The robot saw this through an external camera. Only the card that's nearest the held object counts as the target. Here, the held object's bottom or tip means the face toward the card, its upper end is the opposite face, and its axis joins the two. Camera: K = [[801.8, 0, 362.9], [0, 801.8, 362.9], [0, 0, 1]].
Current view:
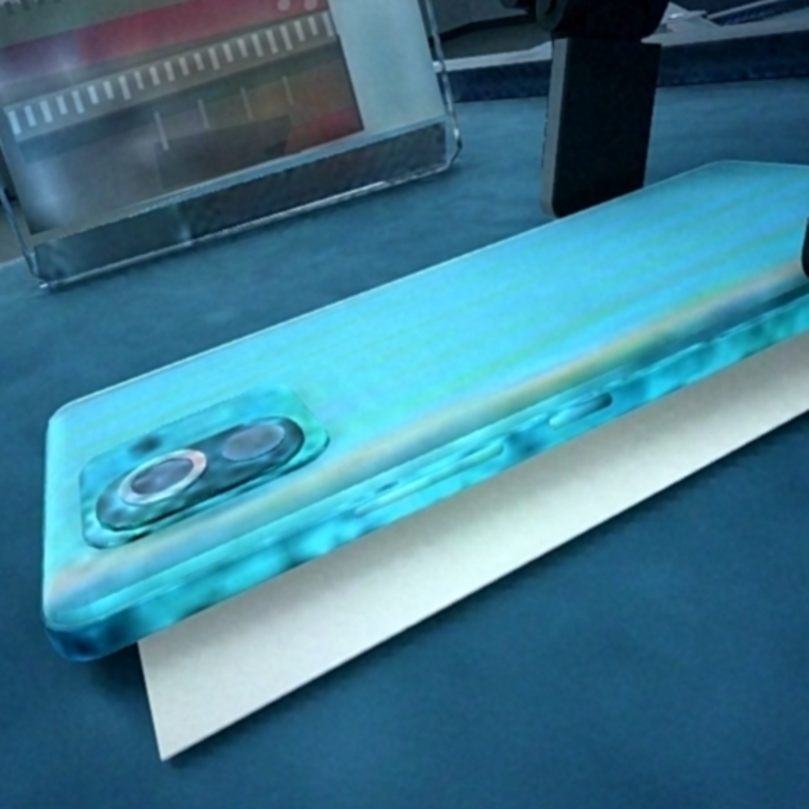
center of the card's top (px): [499, 365]
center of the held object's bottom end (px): [498, 345]
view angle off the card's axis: 62 degrees
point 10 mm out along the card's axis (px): [490, 315]
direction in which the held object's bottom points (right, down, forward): [0.27, 0.88, 0.39]
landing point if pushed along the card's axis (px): [502, 366]
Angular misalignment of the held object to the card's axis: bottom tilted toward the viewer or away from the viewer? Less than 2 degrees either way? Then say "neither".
toward
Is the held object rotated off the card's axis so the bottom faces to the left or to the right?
right
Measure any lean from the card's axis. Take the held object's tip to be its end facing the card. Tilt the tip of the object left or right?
Left
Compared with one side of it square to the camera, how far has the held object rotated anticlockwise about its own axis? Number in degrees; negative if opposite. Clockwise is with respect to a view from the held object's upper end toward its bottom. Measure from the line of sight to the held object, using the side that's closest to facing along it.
24
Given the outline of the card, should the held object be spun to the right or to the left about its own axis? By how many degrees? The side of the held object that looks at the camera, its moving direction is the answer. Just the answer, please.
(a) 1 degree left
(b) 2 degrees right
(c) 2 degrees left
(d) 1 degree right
b
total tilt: 4 degrees
